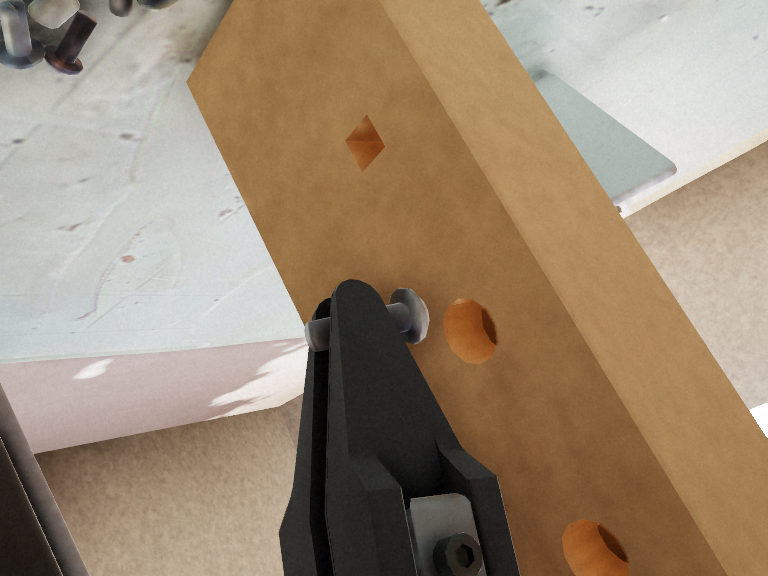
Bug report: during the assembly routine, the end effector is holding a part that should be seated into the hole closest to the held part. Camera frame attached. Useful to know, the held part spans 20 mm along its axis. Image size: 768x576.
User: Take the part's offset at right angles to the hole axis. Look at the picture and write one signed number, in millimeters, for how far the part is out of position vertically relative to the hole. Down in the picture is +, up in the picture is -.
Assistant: -5.0 mm

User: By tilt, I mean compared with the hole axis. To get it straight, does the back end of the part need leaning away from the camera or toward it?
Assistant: Toward the camera

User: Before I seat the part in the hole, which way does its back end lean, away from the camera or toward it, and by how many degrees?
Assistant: Away from the camera, by 12 degrees.

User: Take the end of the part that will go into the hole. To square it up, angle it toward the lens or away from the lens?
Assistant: Away from the lens
